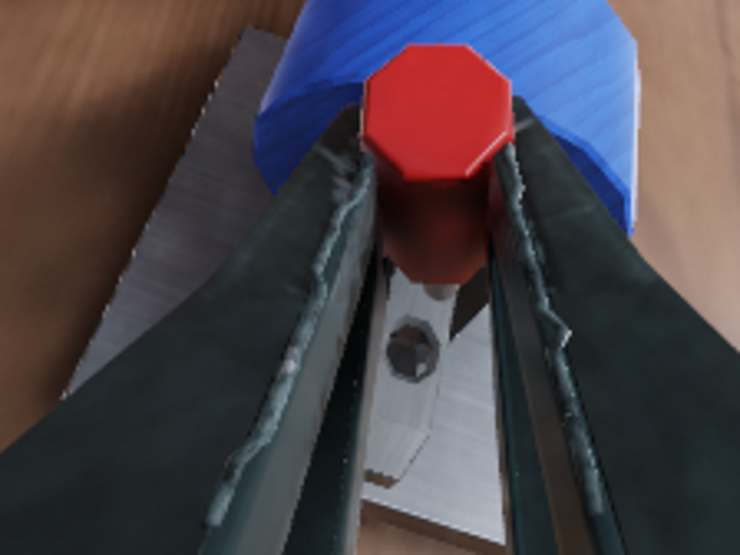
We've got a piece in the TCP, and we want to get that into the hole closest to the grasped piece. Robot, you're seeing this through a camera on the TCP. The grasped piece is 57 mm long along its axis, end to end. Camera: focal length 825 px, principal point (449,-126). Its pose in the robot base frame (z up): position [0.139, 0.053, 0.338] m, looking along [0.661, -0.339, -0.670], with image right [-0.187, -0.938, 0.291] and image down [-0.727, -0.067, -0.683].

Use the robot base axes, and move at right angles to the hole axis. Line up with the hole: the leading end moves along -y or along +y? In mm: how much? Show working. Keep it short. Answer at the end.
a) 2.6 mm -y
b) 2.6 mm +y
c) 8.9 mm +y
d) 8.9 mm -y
Move right ≈ -1.7 mm, along [-0.20, -0.98, 0.00]
Move down in the image ≈ 4.6 mm, along [-0.98, 0.20, 0.00]
y: -1.7 × -0.98 + 4.6 × 0.2 = 2.6 mm
So: b
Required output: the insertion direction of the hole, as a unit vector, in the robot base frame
[0.00, 0.00, -1.00]
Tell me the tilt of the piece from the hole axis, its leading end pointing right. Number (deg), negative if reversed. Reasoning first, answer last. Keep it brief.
Leading end at (441,293)
50 mm back along its center line: (437,137)
If it were straight, that would be at (573,134)
The difference has a component of 130.7 px left
At about 8.96 px/mm, that's 130.7 / 8.96 = 14.6 mm
Its tail end leans asin(14.6 / 50) = 17° that way, so its leading end points right
So: 17
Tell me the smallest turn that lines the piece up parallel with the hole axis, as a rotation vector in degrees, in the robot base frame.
[17, -2, 0]
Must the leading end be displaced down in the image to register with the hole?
Yes
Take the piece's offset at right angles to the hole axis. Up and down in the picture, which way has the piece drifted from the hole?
Up
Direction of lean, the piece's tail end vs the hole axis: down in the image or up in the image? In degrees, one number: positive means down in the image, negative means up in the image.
2
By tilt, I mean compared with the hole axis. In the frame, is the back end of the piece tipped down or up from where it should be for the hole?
down
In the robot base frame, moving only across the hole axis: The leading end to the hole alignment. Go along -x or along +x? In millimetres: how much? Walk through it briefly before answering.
Move right ≈ -1.7 mm, along [-0.20, -0.98, 0.00]
Move down in the image ≈ 4.6 mm, along [-0.98, 0.20, 0.00]
x: -1.7 × -0.2 + 4.6 × -0.98 = -4.2 mm
So: -x, 4.2 mm
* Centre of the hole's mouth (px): (410,348)
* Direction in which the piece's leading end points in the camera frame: [0.00, 0.69, 0.72]
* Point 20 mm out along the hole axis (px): (449,304)
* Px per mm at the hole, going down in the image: 7.3
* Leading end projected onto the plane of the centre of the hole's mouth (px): (422,316)
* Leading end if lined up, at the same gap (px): (429,326)
